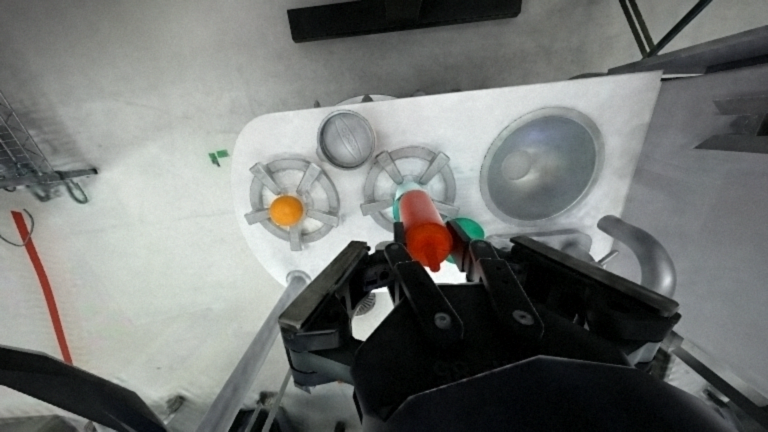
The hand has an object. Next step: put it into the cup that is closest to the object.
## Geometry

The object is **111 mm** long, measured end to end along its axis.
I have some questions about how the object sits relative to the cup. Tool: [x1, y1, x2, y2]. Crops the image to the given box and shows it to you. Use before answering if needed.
[340, 140, 490, 290]
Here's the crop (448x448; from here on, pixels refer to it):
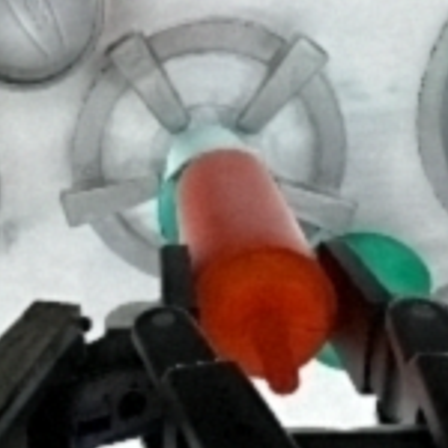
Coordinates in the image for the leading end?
[224, 195]
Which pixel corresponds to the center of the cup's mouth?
[221, 212]
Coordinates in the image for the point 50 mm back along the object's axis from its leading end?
[243, 253]
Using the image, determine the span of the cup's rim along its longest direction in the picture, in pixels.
123 px
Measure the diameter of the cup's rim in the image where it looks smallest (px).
112 px
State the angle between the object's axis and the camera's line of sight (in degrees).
20 degrees
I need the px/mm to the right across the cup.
2.7
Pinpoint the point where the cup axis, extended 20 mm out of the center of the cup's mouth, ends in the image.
[226, 231]
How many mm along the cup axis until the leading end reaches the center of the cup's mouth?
Can't tell exactly at this size: about 12 to 39 mm. A closer look would help.
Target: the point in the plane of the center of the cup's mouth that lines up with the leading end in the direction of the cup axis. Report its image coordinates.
[220, 181]
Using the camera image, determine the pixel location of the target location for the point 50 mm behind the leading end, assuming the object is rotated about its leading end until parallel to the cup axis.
[242, 251]
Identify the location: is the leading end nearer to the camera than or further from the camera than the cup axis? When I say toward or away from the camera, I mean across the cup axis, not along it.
nearer
